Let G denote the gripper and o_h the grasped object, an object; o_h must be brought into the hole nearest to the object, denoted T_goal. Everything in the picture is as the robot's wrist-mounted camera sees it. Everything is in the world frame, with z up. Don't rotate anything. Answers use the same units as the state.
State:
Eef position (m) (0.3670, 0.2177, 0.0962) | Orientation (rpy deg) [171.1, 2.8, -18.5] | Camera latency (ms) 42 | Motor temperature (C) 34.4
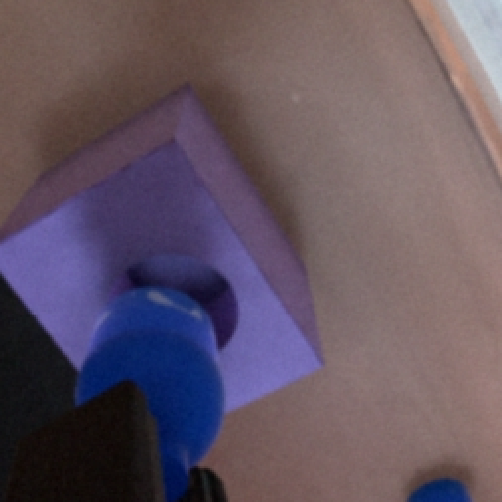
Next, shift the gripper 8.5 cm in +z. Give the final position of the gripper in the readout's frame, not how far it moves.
(0.3670, 0.2177, 0.1812)
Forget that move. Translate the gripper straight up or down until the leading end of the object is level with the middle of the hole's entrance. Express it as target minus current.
(0.0000, 0.0000, -0.0094)
